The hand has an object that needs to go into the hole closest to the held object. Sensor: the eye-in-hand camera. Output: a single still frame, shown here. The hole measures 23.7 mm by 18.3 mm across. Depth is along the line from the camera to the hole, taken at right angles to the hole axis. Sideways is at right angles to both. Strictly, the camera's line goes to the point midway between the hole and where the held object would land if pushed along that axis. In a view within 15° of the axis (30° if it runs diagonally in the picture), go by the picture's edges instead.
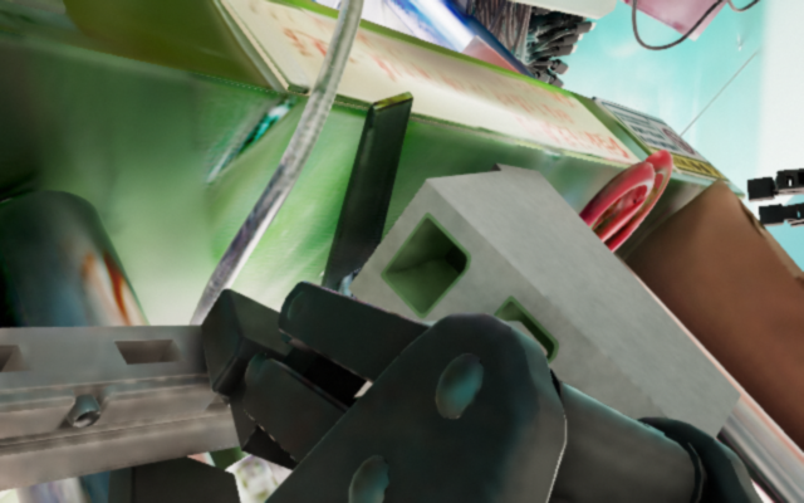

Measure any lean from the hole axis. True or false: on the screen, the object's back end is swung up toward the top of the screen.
True
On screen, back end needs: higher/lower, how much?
Lower, 11°
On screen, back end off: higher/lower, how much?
Higher, 11°
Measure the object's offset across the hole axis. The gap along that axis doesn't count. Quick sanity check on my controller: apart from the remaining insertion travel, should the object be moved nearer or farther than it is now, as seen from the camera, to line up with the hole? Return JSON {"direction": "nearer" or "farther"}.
{"direction": "farther"}
